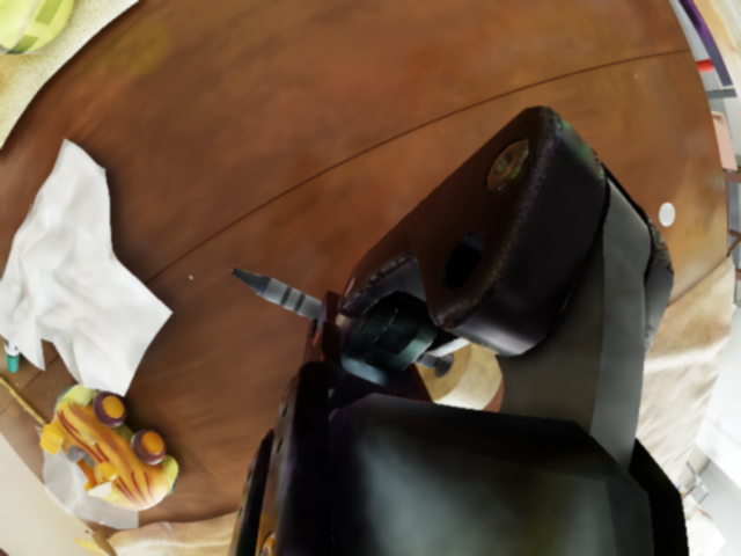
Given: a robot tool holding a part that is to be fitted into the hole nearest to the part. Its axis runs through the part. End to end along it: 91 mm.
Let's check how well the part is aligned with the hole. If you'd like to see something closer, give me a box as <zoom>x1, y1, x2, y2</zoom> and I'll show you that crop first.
<zoom>390, 290, 510, 410</zoom>
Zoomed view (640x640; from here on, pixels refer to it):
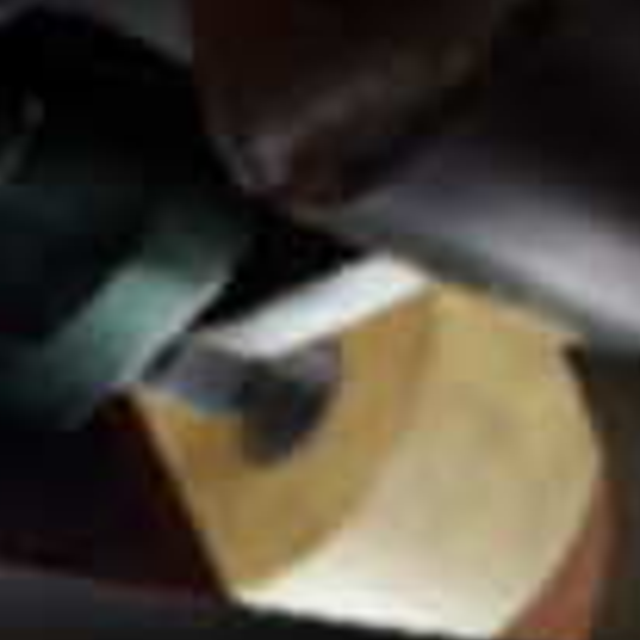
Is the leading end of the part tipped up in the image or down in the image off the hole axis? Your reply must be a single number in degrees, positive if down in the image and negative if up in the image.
-6
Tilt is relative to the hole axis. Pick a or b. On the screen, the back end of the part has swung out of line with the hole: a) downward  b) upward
a
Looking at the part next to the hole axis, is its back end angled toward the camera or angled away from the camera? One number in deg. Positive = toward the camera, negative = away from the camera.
1
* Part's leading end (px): [244, 383]
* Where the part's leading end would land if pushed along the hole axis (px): [271, 398]
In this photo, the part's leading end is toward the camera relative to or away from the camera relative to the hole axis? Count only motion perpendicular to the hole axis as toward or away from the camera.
Away
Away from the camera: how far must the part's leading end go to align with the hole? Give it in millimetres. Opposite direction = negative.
-3
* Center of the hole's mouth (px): [290, 401]
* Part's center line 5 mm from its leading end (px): [194, 363]
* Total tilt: 6°
